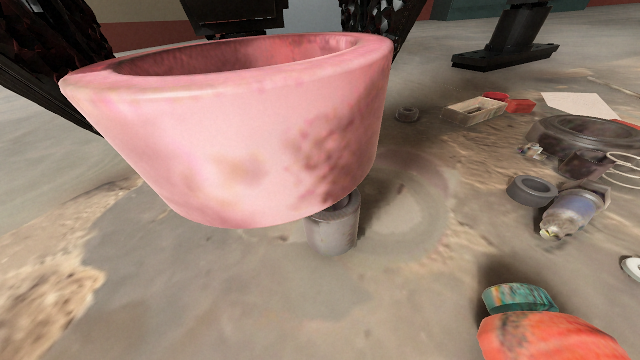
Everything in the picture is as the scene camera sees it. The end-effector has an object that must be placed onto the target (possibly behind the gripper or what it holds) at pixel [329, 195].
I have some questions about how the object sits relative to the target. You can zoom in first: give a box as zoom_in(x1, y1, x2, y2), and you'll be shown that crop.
zoom_in(120, 10, 460, 350)
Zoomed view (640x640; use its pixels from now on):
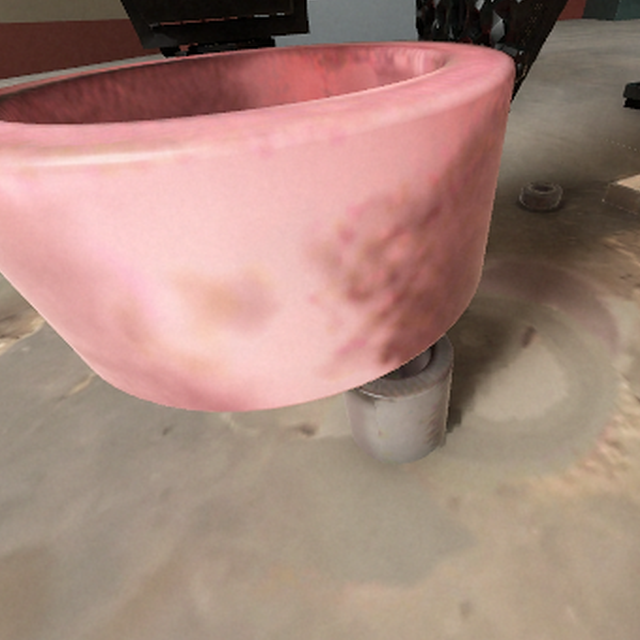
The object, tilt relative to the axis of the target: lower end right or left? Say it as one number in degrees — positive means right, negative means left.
0
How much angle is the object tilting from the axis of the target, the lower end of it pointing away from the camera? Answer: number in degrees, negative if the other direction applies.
+1
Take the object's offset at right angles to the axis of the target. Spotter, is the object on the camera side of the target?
No
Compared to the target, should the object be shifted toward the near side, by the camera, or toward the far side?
Toward the near side, 4 mm.
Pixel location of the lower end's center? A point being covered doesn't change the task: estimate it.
[291, 255]
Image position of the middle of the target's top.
[394, 349]
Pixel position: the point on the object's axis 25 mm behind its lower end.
[251, 103]
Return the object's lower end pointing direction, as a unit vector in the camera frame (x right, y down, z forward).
[0.06, 0.74, 0.67]
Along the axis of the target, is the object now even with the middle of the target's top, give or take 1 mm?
No
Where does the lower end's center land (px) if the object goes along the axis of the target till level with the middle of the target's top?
[316, 349]
